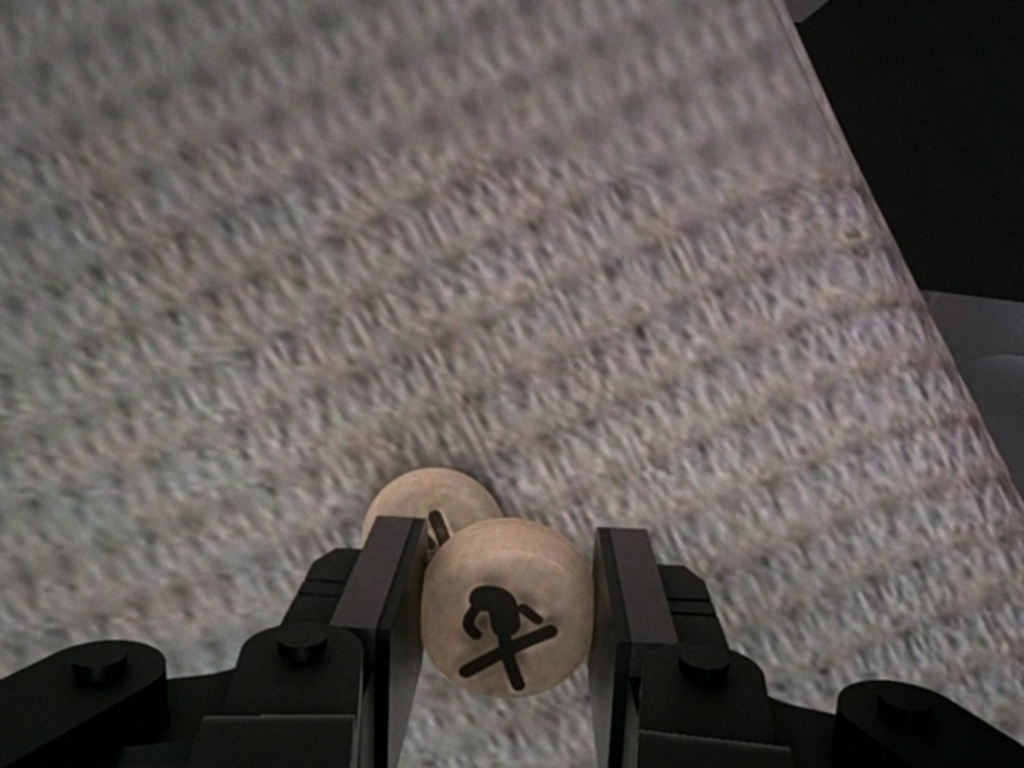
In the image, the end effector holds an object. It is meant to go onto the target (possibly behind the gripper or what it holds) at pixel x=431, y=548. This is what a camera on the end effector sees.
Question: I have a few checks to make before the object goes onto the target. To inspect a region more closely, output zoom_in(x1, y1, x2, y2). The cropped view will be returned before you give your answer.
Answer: zoom_in(250, 188, 830, 768)
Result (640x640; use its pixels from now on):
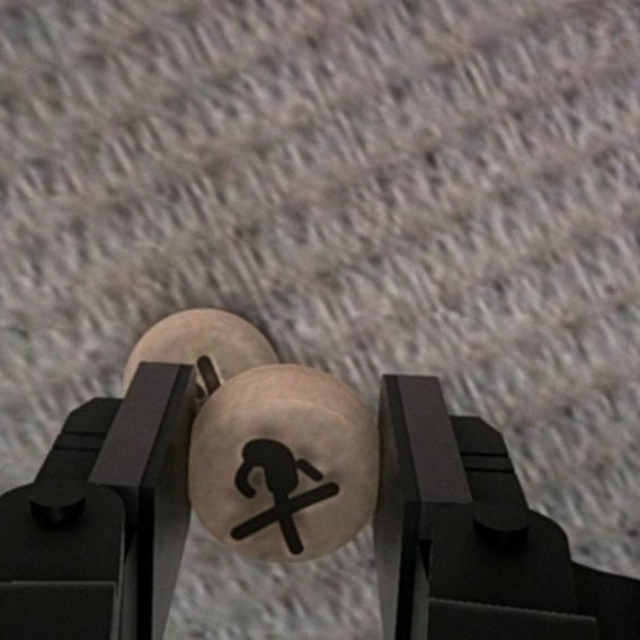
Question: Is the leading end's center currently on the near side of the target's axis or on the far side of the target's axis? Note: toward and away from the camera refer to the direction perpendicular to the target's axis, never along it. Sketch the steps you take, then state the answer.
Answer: Leading end at (285, 440), target at (200, 397)
Gap along the axis ≈ 29.6 mm
Pushed straight on, it lands at (289, 381)
Its miss has a component of 33.1 px to the near side
Scale that way ≈ 6.34 px/mm
Offset = 33.1 / 6.34 = 5.2 mm
Answer: Near side
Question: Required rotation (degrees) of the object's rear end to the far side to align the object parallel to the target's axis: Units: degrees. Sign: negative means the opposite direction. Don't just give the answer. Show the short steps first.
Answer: Leading end at (285, 440)
10 mm back along its center line: (283, 484)
If it were straight, that would be at (284, 465)
The difference has a component of 20.0 px to the far side
At about 7.91 px/mm, that's 20.0 / 7.91 = 2.5 mm
Its rear end leans asin(2.5 / 10) = 14° that way, so its leading end points to the near side
Answer: -14
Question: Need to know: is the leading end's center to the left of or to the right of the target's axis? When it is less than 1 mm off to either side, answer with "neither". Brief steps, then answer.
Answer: Leading end at (285, 440), target at (200, 397)
Gap along the axis ≈ 29.6 mm
Pushed straight on, it lands at (289, 381)
Its miss has a component of 84.7 px right
Scale that way ≈ 6.51 px/mm
Offset = 84.7 / 6.51 = 13.0 mm
Answer: Right
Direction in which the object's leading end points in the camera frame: [0.03, -0.37, 0.93]
